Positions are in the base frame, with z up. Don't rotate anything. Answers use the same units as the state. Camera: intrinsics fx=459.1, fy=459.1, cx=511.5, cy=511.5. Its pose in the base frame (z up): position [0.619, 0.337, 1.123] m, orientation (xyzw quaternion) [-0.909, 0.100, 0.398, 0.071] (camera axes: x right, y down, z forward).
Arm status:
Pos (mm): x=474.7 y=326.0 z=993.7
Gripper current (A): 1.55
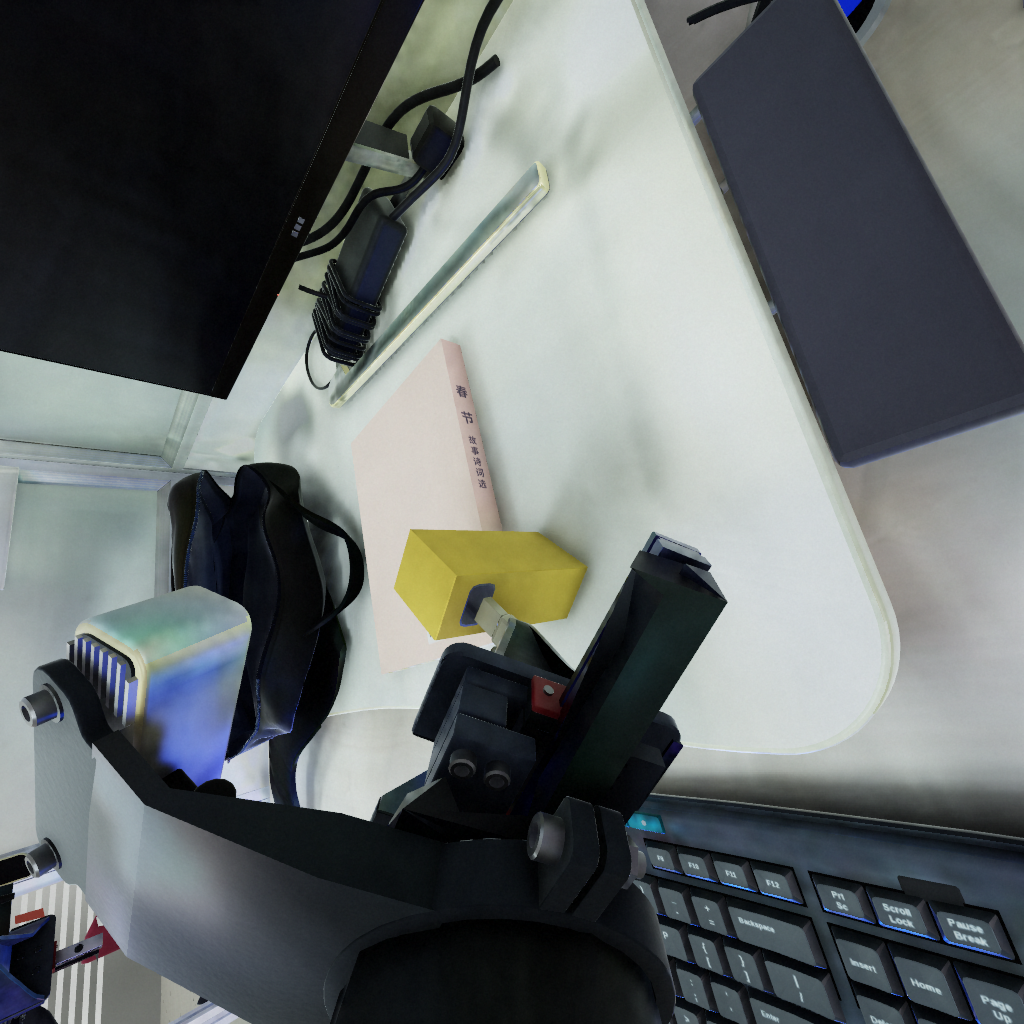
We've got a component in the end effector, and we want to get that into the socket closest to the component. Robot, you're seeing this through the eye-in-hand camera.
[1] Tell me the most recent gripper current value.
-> 1.55 A
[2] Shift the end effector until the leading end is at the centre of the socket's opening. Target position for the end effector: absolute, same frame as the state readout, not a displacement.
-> x=472.2 y=327.5 z=994.1
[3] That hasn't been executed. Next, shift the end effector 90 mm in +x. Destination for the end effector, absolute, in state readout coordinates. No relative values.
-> x=564.7 y=326.0 z=993.7
